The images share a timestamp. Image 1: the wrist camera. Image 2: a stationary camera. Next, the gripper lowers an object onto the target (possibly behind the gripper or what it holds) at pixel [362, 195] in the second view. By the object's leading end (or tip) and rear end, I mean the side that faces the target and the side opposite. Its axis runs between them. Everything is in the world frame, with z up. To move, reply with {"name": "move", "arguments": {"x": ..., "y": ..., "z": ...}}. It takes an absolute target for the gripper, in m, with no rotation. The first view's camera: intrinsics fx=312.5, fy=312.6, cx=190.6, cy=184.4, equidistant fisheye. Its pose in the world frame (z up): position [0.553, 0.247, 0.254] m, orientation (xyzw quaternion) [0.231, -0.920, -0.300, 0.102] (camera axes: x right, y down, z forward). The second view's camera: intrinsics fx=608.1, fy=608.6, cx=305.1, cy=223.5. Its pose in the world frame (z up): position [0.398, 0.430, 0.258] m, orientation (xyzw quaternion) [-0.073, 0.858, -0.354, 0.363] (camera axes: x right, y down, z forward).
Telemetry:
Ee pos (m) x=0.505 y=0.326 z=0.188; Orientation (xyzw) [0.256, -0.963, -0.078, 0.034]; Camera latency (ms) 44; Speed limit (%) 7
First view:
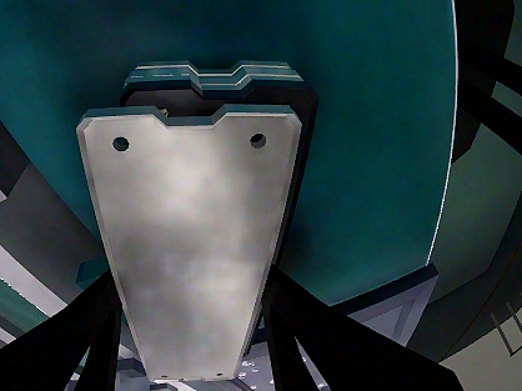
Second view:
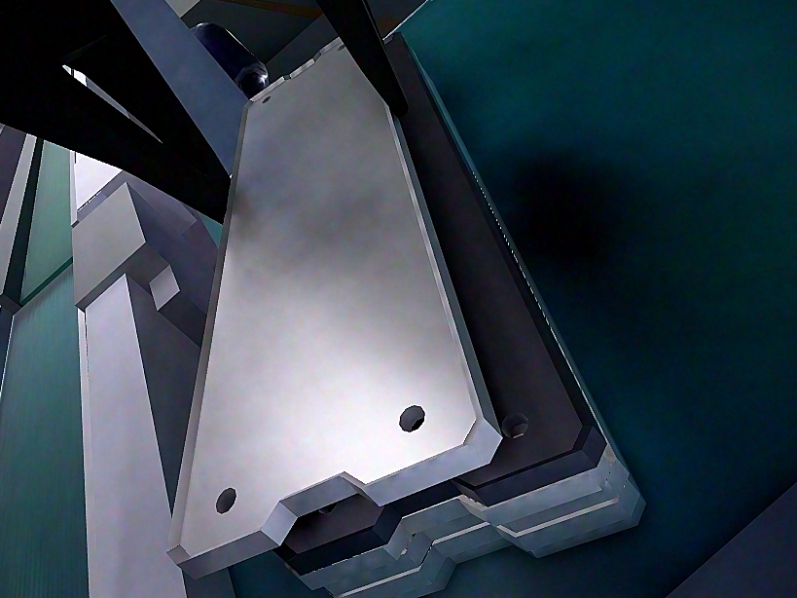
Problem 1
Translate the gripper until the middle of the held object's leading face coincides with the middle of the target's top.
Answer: {"name": "move", "arguments": {"x": 0.498, "y": 0.319, "z": 0.179}}
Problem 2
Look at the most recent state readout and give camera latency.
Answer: 44 ms
